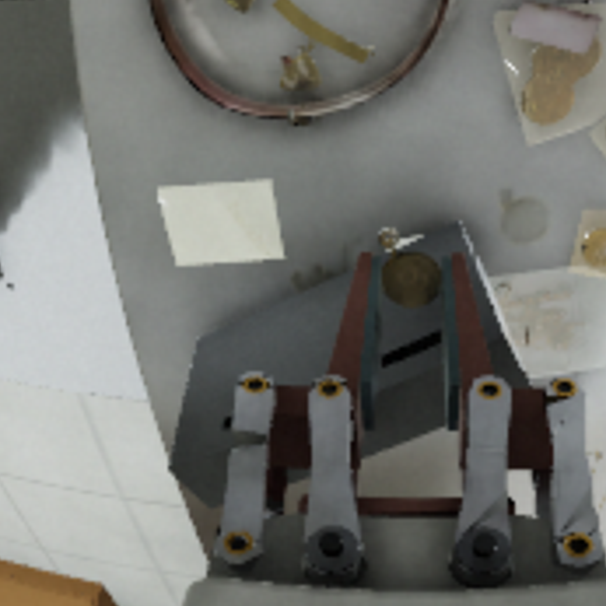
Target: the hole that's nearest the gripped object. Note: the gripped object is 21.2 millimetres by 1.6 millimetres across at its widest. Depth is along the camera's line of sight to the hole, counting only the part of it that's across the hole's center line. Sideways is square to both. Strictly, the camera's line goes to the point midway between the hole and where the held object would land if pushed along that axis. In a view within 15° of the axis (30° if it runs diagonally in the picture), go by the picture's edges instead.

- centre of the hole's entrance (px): (414, 348)
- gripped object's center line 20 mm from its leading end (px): (399, 258)
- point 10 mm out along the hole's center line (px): (401, 328)
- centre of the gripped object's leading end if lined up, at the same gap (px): (398, 324)
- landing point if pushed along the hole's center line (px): (439, 329)
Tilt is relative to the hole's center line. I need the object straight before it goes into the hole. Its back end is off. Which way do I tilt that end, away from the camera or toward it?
Toward the camera.
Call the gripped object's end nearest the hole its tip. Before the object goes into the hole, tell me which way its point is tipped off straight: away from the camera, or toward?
Toward
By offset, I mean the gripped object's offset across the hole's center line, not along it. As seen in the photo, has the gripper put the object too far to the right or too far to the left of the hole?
It has put it too far to the right.
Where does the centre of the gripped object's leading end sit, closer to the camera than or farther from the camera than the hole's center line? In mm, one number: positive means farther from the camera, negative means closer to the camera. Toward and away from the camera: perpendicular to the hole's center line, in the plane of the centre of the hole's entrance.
1.6
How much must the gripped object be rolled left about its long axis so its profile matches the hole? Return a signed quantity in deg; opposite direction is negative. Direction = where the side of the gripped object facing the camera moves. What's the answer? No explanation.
-5
